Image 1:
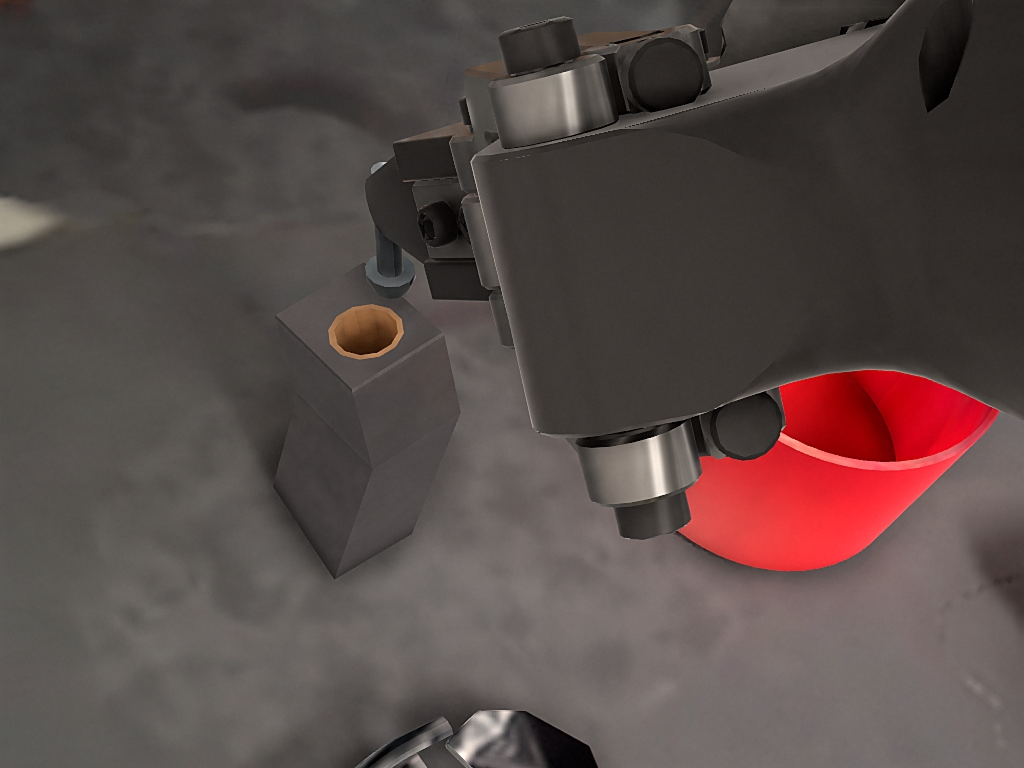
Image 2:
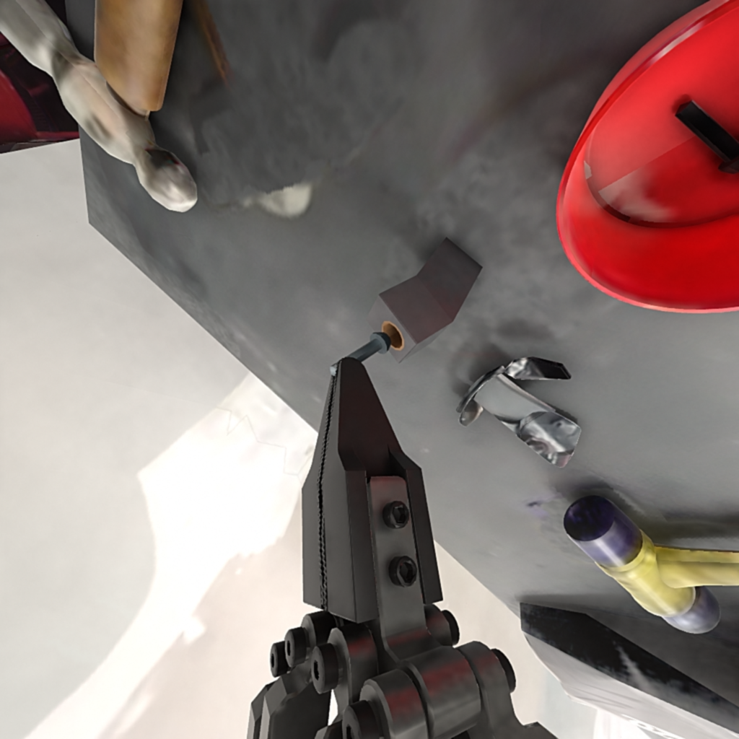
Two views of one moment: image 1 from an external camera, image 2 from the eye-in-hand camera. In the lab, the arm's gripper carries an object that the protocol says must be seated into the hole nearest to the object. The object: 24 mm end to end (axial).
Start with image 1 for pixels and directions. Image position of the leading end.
(391,288)
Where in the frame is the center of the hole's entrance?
(365,331)
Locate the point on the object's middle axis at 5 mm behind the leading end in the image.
(389,263)
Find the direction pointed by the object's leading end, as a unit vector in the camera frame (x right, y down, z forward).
[0.00, 0.69, 0.73]
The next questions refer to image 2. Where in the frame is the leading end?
(386,338)
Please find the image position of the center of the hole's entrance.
(392,335)
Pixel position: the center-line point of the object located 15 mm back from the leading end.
(352,360)
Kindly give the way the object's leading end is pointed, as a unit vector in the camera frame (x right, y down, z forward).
[0.69, -0.48, 0.54]
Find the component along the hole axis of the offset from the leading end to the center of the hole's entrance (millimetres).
6
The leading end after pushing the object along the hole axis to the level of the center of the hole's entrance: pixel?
(399,331)
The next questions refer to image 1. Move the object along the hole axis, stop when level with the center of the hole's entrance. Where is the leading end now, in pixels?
(398,317)
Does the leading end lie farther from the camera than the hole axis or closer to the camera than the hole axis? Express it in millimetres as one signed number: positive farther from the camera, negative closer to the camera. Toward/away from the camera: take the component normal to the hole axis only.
1
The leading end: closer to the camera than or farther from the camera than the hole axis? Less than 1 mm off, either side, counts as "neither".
farther
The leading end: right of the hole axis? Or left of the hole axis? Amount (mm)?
5 mm right
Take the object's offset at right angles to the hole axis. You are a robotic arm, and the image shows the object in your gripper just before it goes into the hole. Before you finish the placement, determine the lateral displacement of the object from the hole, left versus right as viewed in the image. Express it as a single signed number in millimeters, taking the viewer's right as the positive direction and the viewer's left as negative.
+5 mm
